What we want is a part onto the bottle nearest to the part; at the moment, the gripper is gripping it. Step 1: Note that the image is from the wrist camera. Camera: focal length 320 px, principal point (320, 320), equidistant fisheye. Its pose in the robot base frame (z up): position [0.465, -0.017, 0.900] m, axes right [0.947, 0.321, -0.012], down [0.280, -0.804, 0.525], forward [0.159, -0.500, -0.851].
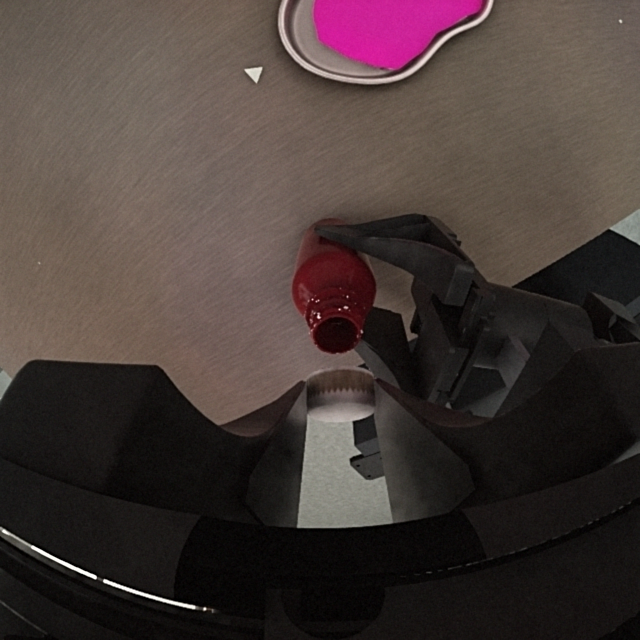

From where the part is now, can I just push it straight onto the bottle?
Not yet. Tilt the part's rear end 24° to the near side, pivoting on its leading end. Move the part 5.2 mm to the near side. Then guide it straight on.
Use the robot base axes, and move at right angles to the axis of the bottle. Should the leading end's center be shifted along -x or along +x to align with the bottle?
-x
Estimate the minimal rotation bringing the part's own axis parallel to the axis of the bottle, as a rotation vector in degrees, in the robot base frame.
[-22, -10, 0]
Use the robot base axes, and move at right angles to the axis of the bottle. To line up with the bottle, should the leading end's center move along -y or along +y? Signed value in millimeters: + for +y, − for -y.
4.7
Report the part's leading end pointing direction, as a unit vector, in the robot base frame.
[-0.17, 0.38, -0.91]
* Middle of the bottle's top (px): (336, 335)
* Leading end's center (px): (339, 380)
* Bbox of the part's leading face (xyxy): [305, 365, 374, 392]
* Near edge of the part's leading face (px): (339, 365)
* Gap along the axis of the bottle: 27.3 mm
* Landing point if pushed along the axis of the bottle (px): (337, 343)
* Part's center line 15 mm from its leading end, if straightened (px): (341, 405)
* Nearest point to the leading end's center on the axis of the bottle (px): (338, 371)
